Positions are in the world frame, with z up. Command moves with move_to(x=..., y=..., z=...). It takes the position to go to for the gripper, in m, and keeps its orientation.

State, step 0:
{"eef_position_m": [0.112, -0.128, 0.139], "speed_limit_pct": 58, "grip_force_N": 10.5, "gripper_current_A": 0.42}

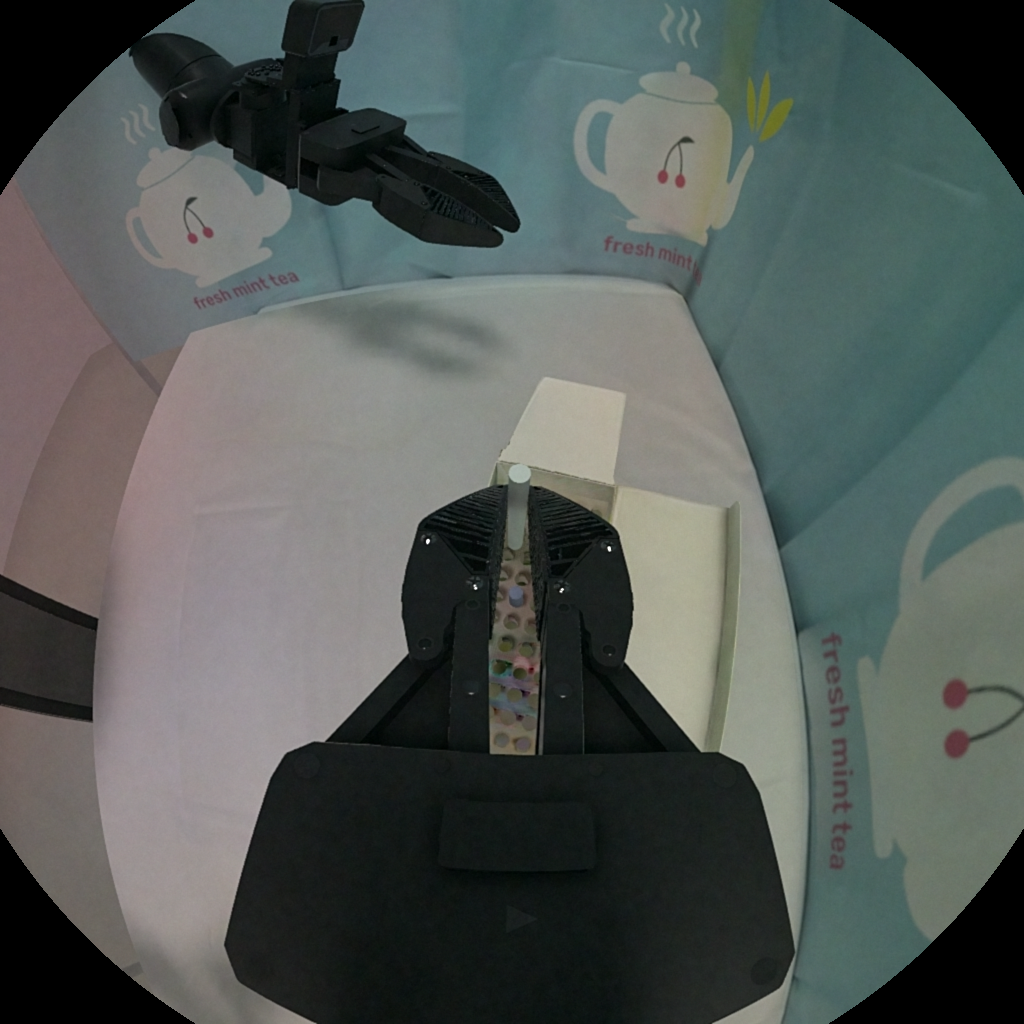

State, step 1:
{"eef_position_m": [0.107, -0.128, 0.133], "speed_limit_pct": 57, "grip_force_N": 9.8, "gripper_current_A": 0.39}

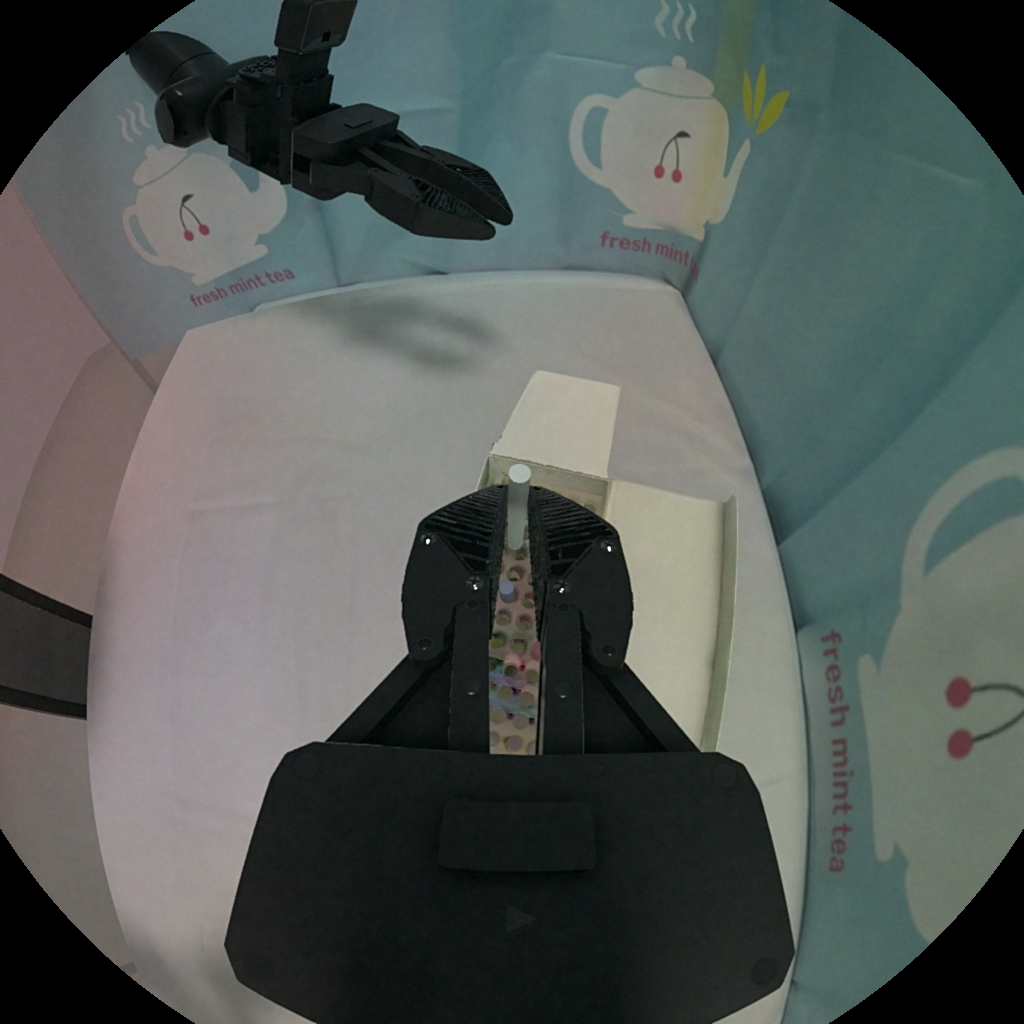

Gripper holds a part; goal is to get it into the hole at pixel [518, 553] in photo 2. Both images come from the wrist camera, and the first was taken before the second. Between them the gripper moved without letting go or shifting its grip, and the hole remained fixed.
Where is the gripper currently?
[0.107, -0.128, 0.133]
